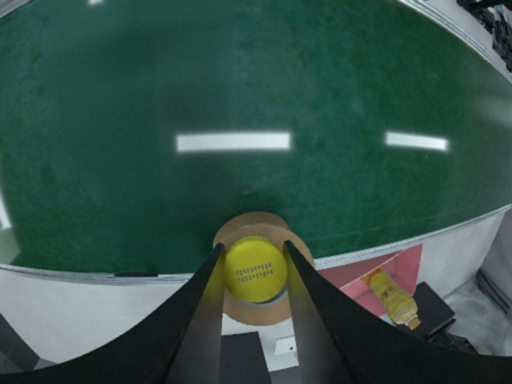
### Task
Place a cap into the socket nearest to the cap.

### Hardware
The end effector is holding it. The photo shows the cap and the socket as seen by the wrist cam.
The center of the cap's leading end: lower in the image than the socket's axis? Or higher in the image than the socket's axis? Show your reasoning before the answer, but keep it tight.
Leading end at [254, 264], socket at [261, 278]
Gap along the axis ≈ 11.1 mm
Pushed straight in, it lands at [254, 260]
Its miss has a component of 17.9 px toward the top of the picture
Scale that way ≈ 1.61 px/mm
Offset = 17.9 / 1.61 = 11.1 mm
So: higher

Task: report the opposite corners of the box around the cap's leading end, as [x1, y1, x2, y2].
[225, 235, 284, 291]

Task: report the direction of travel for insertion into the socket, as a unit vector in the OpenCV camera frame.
[-0.02, 0.10, 0.99]

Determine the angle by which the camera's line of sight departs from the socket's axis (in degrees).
16 deg

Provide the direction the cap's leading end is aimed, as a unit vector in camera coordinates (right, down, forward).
[-0.01, 0.11, 0.99]

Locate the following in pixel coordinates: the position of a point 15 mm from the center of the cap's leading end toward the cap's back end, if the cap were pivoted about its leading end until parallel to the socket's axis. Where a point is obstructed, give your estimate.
[255, 270]

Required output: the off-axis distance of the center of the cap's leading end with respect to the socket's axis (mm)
11.8 mm
